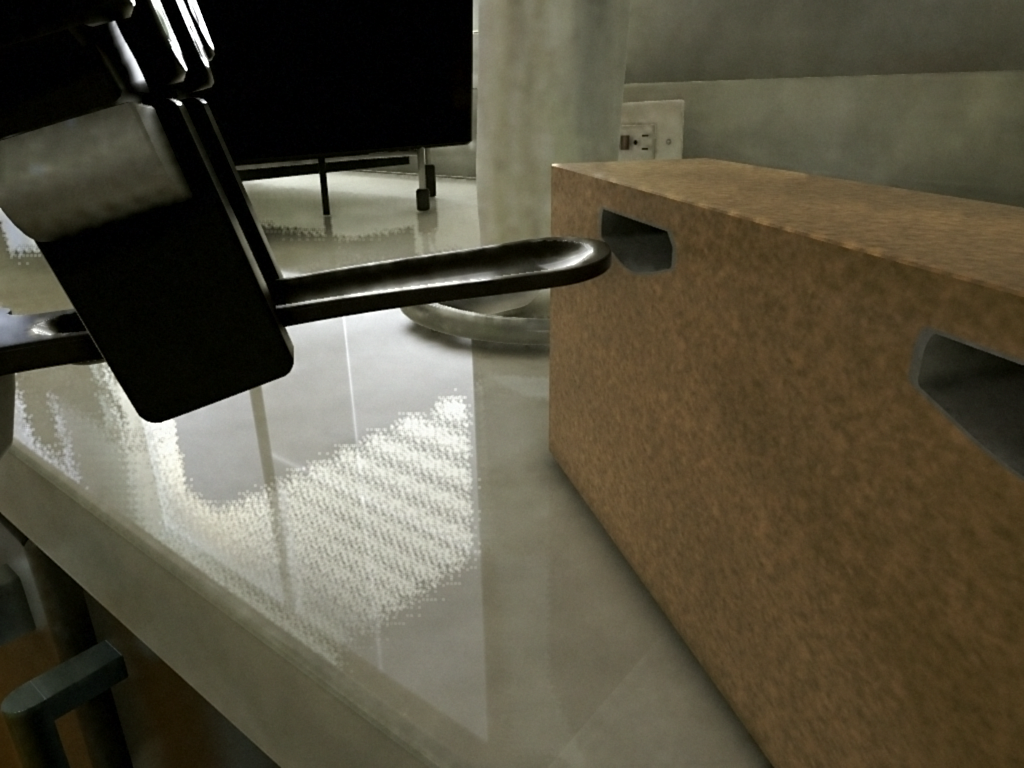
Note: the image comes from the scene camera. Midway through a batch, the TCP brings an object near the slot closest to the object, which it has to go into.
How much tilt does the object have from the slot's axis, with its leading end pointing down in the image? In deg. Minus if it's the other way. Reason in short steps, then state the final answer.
Leading end at (605,249)
50 mm back along its center line: (308,312)
If it were straight, that would be at (300,271)
The difference has a component of 42.1 px down in the image
At about 6.57 px/mm, that's 42.1 / 6.57 = 6.4 mm
Its rear end leans asin(6.4 / 50) = 7° that way, so its leading end points up in the image
Final answer: -7
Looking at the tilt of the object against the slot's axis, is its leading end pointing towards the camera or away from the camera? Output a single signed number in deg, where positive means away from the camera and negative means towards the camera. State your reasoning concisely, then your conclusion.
If it were straight, the object would be seen about 67° from end-on
It's seen about 69° from end-on
Its rear end leans 69 - 67 = 2° away from the camera, so its leading end points towards the camera
Final answer: -2
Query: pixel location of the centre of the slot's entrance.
(632,245)
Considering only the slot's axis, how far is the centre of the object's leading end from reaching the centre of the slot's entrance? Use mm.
5.5 mm
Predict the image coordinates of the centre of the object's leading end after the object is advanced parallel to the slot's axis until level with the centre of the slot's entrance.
(635,247)
